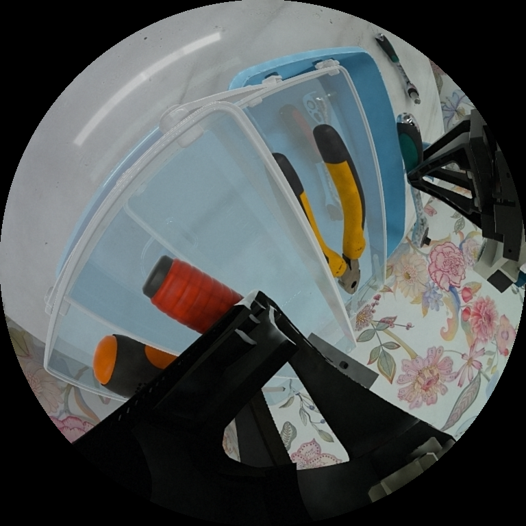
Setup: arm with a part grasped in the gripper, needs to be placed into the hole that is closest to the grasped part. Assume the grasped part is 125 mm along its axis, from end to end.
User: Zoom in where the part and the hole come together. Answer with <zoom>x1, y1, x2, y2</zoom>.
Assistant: <zoom>270, 330, 370, 430</zoom>
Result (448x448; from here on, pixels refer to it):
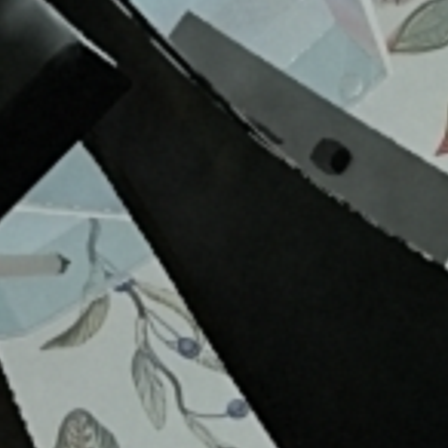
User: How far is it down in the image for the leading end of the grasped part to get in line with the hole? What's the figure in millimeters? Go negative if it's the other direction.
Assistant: +5
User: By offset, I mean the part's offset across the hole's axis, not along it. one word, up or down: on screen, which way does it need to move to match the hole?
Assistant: down
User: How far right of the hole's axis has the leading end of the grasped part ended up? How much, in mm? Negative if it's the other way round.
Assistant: -8
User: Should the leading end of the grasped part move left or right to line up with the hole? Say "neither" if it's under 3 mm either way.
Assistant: Right
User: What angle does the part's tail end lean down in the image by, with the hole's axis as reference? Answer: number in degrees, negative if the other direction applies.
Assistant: -4.7
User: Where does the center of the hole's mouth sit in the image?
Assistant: [330, 157]
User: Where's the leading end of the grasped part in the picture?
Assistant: [275, 136]
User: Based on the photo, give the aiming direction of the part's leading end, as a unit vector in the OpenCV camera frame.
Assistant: [0.65, 0.54, 0.53]
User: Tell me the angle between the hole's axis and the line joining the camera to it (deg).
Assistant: 8.8
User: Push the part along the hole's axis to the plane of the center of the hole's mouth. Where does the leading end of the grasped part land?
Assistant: [281, 138]
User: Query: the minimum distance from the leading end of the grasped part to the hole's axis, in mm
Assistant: 9
